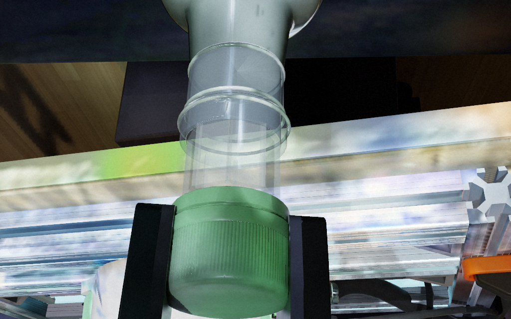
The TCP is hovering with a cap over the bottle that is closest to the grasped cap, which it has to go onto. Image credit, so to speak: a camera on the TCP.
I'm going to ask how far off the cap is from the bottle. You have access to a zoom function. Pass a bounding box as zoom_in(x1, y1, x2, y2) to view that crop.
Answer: zoom_in(100, 109, 310, 319)
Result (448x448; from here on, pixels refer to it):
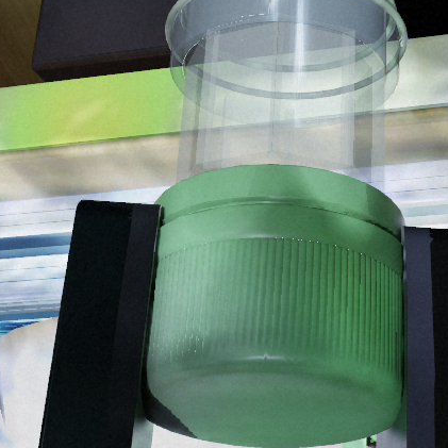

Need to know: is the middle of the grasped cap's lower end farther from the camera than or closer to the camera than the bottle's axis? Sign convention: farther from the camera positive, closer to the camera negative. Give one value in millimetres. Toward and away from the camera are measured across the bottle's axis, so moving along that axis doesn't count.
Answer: 0.2

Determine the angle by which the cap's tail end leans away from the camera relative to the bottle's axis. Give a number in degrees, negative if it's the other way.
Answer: -4

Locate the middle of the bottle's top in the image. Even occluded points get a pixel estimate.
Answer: (279, 196)

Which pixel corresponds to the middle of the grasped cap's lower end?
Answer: (277, 225)

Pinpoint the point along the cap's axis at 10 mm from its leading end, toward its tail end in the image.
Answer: (273, 321)

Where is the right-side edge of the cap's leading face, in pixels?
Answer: (405, 230)

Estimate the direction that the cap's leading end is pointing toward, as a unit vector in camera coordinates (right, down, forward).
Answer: [0.01, -0.85, 0.53]

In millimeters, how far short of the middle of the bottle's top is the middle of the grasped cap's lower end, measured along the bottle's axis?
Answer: 3.0 mm

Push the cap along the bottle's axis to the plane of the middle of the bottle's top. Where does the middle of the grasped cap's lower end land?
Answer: (279, 197)
